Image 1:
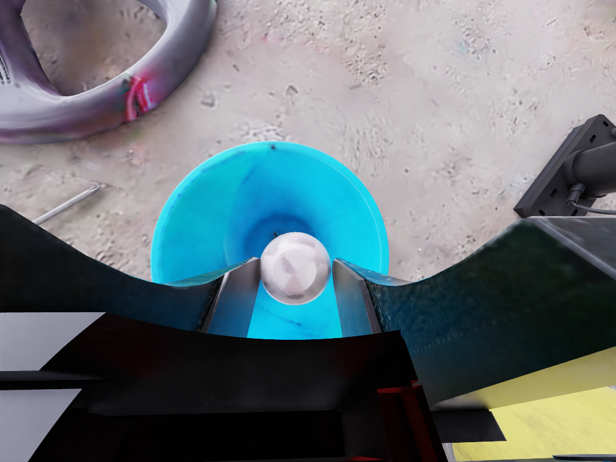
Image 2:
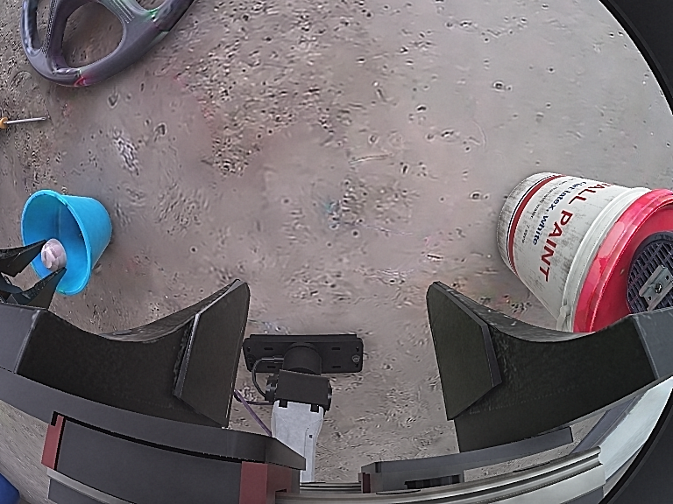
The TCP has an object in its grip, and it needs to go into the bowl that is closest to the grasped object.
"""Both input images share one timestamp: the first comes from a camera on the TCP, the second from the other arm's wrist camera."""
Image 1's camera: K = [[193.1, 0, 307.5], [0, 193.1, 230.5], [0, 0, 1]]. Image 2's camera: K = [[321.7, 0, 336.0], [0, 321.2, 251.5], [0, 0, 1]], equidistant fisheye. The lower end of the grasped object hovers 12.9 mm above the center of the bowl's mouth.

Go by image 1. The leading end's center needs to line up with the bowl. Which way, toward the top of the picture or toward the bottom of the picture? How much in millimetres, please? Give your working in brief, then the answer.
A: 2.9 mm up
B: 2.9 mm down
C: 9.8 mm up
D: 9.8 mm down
Leading end at [295, 267], bowl at [278, 253]
Gap along the axis ≈ 12.9 mm
Pushed straight in, it lands at [294, 265]
Its miss has a component of 12.8 px toward the bottom of the picture
Scale that way ≈ 1.3 px/mm
Offset = 12.8 / 1.3 = 9.8 mm
Answer: C
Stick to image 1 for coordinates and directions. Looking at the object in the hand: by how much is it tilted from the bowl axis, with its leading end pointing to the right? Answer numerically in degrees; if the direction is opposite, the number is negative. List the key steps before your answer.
Leading end at [295, 267]
20 mm back along its center line: [294, 270]
If it were straight, that would be at [296, 271]
The difference has a component of 2.2 px to the left
At about 1.65 px/mm, that's 2.2 / 1.65 = 1.3 mm
Its back end leans asin(1.3 / 20) = 4° that way, so its leading end points to the right
Answer: 4
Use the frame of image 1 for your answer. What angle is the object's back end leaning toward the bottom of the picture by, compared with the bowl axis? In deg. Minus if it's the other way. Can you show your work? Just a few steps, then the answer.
Leading end at [295, 267]
20 mm back along its center line: [294, 270]
If it were straight, that would be at [296, 271]
The difference has a component of 1.4 px toward the top of the picture
At about 1.67 px/mm, that's 1.4 / 1.67 = 0.8 mm
Its back end leans asin(0.8 / 20) = 2° that way, so its leading end points toward the bottom of the picture
Answer: -2
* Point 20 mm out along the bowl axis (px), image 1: [277, 254]
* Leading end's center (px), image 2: [56, 255]
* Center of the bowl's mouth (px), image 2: [58, 242]
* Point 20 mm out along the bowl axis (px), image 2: [50, 246]
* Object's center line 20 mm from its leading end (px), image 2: [47, 259]
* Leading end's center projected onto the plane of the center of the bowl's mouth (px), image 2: [61, 251]
